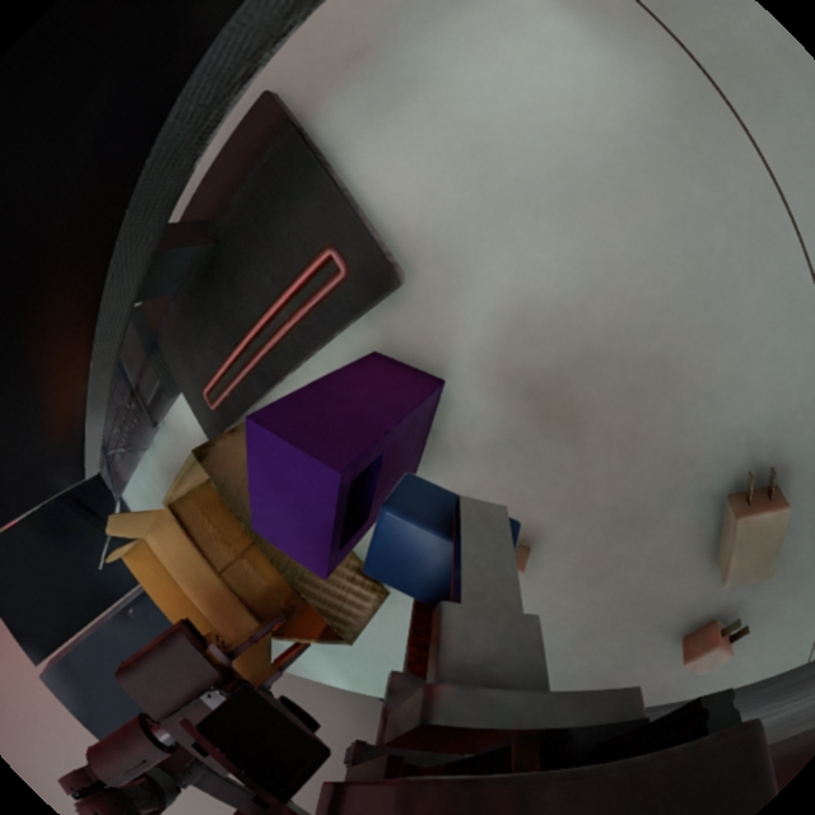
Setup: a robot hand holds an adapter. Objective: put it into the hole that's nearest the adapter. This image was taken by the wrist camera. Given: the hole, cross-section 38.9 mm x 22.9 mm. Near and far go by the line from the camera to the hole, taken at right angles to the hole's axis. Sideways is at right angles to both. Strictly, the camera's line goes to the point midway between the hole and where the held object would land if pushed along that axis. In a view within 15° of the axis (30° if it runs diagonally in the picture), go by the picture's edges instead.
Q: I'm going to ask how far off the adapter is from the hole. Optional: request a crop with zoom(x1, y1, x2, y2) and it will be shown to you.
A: zoom(260, 420, 480, 640)
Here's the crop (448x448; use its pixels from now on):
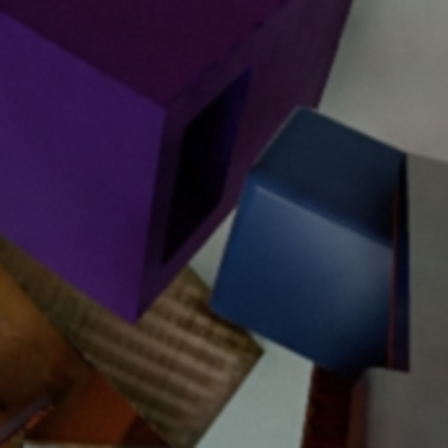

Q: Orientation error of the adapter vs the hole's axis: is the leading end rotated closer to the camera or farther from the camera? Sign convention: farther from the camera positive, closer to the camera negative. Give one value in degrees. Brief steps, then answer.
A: If it were straight, the adapter would be seen about 78° from end-on
It's seen about 80° from end-on
Its back end leans 80 - 78 = 2° farther from the camera, so its leading end points closer to the camera
Answer: -2

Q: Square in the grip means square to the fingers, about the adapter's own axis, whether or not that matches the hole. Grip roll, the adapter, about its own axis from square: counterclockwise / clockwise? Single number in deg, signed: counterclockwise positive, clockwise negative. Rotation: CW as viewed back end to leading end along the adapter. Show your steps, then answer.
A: Across its leading end, its midline runs from (218, 242) to (268, 174)
Square in the fingers, that would run from (217, 243) to (268, 173)
So it's rolled about 2° clockwise
Answer: -2

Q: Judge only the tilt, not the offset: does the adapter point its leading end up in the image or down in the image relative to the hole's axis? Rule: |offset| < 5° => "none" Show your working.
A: Leading end at (244, 207)
20 mm back along its center line: (350, 258)
If it were straight, that would be at (348, 262)
The difference has a component of 4.1 px up in the image
At about 5.95 px/mm, that's 4.1 / 5.95 = 0.7 mm
Its back end leans asin(0.7 / 20) = 2° that way, so its leading end points down in the image
Answer: none

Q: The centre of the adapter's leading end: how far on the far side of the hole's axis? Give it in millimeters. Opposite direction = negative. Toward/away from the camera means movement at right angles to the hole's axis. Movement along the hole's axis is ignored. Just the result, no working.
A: -7.9

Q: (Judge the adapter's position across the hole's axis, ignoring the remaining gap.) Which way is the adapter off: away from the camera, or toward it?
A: toward

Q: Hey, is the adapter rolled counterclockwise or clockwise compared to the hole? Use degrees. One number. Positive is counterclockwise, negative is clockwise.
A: -2

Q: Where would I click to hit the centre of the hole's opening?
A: (205, 170)

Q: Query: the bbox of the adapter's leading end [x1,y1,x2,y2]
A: [200, 100, 292, 303]

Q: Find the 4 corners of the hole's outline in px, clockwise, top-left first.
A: (184, 127), (254, 60), (220, 202), (159, 270)

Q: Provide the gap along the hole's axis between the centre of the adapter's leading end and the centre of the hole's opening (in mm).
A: 11.5 mm

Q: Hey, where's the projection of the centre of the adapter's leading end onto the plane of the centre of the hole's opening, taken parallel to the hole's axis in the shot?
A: (188, 175)

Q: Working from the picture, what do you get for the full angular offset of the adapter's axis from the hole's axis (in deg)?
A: 3°
